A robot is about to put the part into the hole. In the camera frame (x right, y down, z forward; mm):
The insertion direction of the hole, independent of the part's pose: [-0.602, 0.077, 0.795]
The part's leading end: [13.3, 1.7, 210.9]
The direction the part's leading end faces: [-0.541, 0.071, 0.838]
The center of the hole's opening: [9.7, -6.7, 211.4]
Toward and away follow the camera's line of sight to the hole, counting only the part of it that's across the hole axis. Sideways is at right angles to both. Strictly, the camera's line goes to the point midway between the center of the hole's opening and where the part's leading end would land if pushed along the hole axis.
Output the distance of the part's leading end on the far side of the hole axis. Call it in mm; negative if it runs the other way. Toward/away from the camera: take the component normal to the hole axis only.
2

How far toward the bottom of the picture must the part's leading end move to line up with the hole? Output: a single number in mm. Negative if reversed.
-9

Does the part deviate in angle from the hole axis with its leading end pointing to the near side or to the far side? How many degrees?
4° to the far side
